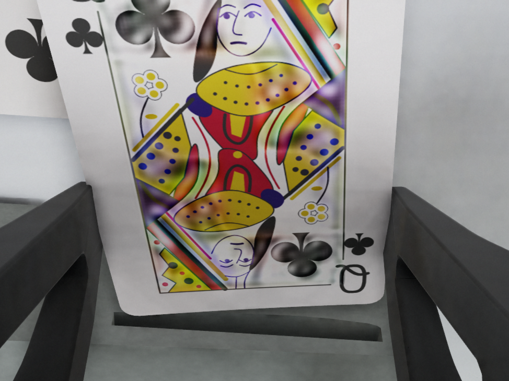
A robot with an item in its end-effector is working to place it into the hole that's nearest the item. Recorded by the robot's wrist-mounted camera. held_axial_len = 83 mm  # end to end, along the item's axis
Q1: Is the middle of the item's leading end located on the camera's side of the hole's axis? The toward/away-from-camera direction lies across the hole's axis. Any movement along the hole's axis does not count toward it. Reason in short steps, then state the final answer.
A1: Leading end at [253, 309], hole at [249, 323]
Gap along the axis ≈ 10.8 mm
Pushed straight in, it lands at [249, 341]
Its miss has a component of 18.5 px towards the camera
Scale that way ≈ 3.46 px/mm
Offset = 18.5 / 3.46 = 5.3 mm
Answer: Yes
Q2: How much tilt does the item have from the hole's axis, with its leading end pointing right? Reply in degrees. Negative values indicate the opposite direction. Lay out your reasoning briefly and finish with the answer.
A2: Leading end at [253, 309]
50 mm back along its center line: [233, 112]
If it were straight, that would be at [276, 110]
The difference has a component of 42.9 px left
At about 6.03 px/mm, that's 42.9 / 6.03 = 7.1 mm
Its rear end leans asin(7.1 / 50) = 8° that way, so its leading end points right
Answer: 8
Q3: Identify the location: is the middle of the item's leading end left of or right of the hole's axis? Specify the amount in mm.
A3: Right, 0.5 mm
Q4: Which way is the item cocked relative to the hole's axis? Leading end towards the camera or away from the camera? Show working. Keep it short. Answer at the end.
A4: If it were straight, the item would be seen about 42° from end-on
It's seen about 41° from end-on
Its rear end leans 42 - 41 = 1° towards the camera, so its leading end points away from the camera
Answer: Away
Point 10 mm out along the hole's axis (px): [253, 292]
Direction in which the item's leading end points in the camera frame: [0.02, 0.71, 0.71]
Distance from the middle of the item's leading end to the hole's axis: 5.4 mm
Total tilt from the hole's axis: 8 degrees
